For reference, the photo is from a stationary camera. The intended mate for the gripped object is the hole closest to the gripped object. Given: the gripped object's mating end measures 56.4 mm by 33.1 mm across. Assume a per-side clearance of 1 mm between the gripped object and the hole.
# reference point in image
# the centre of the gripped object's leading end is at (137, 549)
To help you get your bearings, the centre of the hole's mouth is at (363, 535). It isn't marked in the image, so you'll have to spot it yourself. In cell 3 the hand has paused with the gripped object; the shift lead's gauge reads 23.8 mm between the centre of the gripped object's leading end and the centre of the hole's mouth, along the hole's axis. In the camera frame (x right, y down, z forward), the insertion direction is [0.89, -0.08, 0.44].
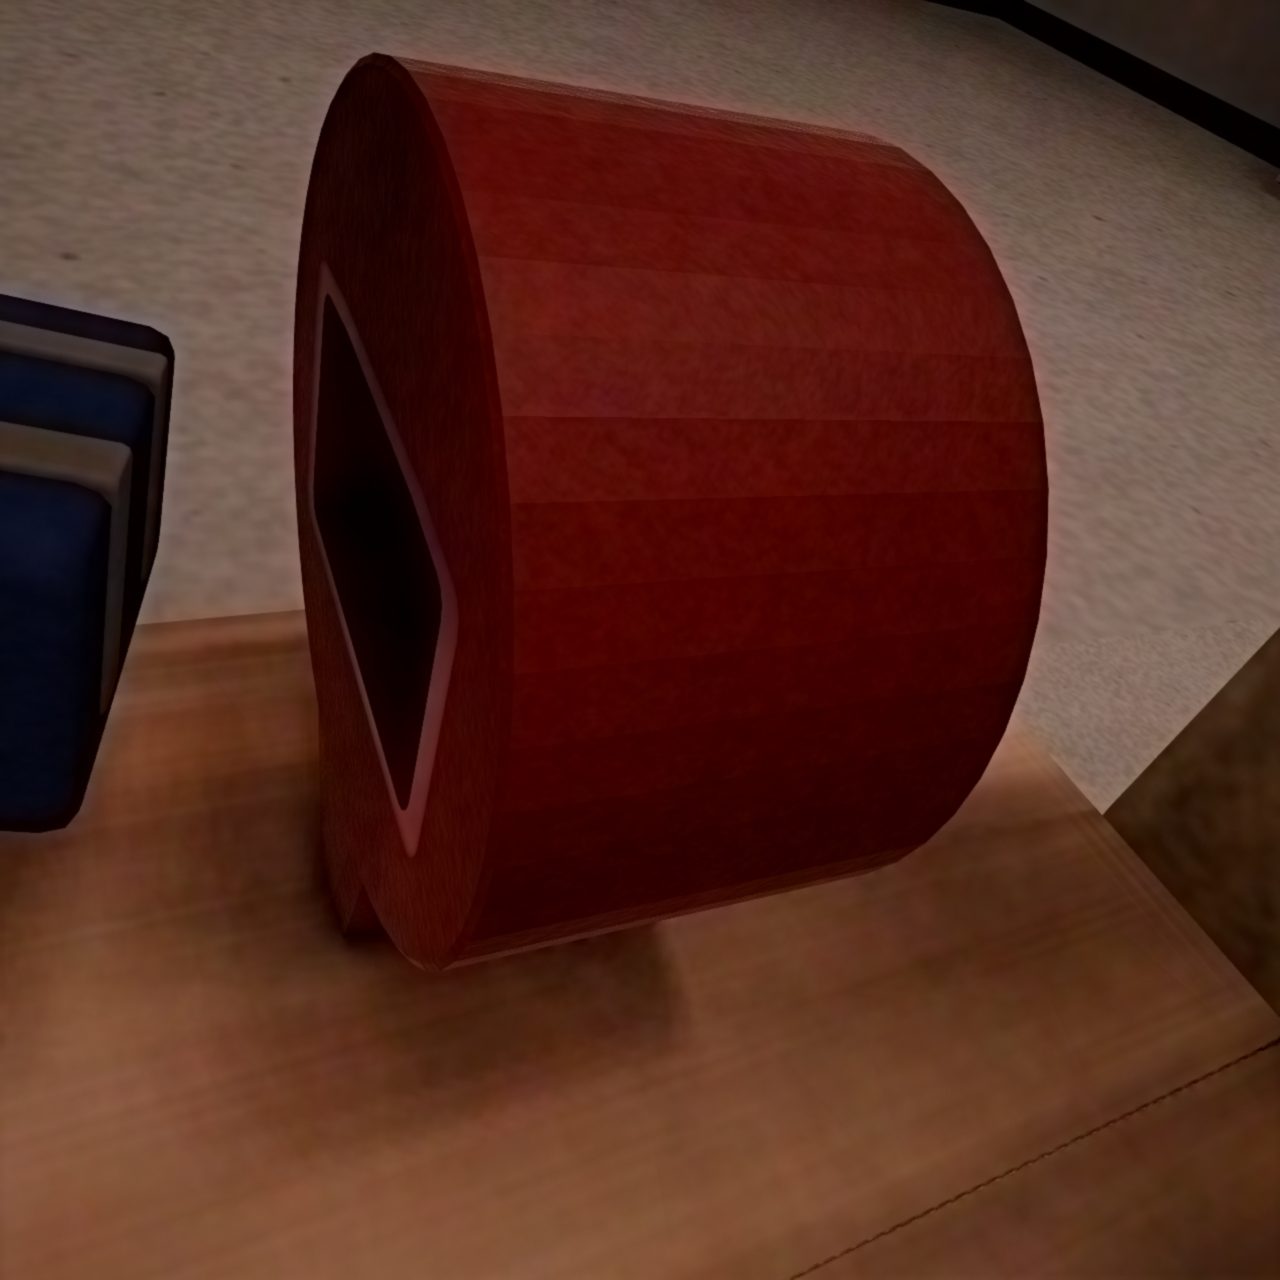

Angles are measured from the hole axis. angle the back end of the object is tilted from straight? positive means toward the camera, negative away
-6.6°
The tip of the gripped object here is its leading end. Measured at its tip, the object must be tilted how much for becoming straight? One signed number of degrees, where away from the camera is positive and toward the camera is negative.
+6.6°
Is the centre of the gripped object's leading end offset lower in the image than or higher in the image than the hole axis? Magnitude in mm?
Lower, 0.5 mm
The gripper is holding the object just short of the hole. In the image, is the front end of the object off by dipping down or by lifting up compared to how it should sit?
down
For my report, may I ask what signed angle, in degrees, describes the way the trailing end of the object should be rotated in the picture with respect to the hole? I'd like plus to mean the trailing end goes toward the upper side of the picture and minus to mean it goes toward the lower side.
-11.9°
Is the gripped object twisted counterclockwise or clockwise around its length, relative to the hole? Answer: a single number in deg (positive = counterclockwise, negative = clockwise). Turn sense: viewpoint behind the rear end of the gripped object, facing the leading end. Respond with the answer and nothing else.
9.0
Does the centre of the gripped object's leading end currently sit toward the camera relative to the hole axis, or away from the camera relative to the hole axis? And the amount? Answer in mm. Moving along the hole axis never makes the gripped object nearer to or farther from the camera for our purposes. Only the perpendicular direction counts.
Away, 0.1 mm
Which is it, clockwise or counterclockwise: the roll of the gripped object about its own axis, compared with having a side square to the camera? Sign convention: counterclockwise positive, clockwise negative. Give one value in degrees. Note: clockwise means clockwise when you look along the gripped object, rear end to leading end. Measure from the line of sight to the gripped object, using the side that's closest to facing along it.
-30.8
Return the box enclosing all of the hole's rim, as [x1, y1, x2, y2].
[312, 276, 446, 826]
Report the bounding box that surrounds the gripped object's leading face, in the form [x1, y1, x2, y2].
[77, 319, 184, 844]
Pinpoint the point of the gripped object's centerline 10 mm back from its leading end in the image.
(31, 533)
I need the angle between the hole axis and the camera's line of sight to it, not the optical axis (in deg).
78.3°
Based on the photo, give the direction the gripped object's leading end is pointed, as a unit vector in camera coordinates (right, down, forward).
[0.93, 0.13, 0.35]
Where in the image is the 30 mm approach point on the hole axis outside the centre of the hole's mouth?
(71, 547)
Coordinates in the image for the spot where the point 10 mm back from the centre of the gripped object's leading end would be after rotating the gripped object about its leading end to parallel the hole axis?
(29, 553)
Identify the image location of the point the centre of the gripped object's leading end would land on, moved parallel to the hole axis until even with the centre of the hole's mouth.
(363, 540)
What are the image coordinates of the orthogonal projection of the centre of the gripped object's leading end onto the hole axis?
(137, 544)
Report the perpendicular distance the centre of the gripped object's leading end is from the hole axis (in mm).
0.5 mm
